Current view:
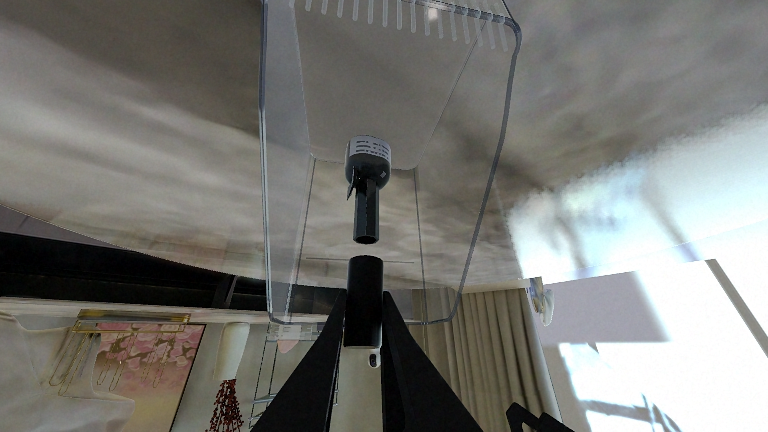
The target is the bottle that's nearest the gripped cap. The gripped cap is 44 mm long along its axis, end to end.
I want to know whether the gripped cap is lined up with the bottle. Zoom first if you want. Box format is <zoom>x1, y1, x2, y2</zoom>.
<zoom>260, 190, 440, 370</zoom>
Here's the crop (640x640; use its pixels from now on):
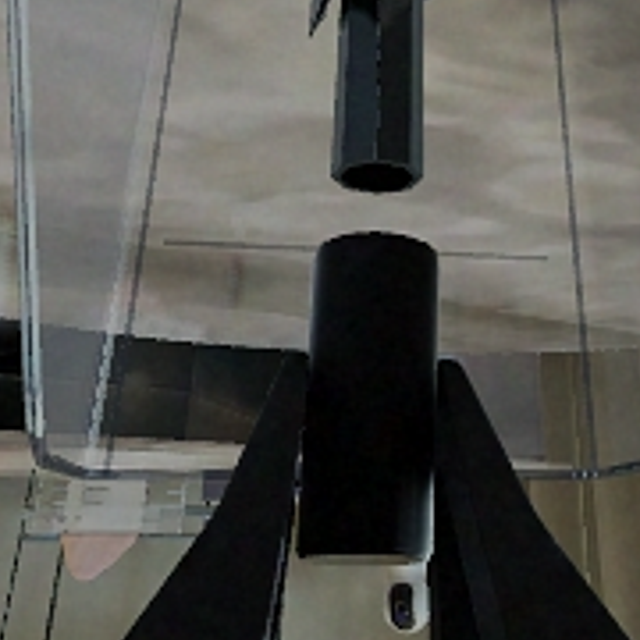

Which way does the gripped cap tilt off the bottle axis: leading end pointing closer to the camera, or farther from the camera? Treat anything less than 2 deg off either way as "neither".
farther

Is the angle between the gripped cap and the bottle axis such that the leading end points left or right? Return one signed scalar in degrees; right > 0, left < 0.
1
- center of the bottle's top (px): (377,178)
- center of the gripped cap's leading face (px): (377,257)
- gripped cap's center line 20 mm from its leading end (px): (371,381)
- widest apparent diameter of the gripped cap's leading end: 124 px
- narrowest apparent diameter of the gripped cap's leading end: 48 px
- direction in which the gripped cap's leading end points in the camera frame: [0.00, -0.83, 0.55]
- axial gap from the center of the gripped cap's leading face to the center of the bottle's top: 14.1 mm
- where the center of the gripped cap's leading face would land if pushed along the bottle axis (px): (378,177)
